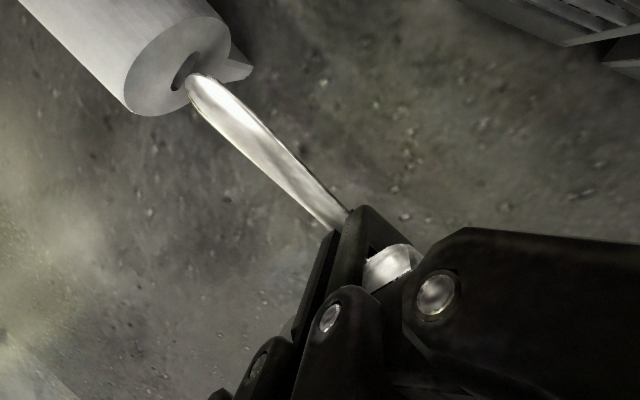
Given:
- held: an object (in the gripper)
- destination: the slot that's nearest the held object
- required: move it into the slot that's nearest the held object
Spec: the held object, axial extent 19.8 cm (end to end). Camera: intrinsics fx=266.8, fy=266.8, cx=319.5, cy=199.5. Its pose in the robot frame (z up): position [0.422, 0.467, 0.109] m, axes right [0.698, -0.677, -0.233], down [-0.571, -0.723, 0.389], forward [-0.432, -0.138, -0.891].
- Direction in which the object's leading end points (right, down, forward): [-0.73, -0.67, -0.11]
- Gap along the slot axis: 1.1 mm
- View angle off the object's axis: 62.7°
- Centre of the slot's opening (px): (183, 72)
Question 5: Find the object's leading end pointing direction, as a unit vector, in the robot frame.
[-0.08, 1.00, 0.01]
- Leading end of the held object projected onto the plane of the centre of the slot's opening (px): (185, 75)
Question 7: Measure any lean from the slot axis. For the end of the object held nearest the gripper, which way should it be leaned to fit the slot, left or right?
left
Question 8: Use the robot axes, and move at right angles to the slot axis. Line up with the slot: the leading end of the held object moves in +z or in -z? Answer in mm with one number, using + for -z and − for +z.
-1.5
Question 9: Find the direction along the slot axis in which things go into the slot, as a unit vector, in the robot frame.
[0.00, 1.00, 0.00]
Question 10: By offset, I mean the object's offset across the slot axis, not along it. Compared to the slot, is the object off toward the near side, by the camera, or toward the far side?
Toward the far side, 2.0 mm.
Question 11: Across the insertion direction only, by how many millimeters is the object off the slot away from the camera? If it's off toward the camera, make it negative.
+2.0 mm
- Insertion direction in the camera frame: [-0.68, -0.72, -0.14]
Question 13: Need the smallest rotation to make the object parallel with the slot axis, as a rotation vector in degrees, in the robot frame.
[-1, 0, -4]
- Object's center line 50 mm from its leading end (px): (317, 197)
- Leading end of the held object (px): (188, 78)
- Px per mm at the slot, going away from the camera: 2.0
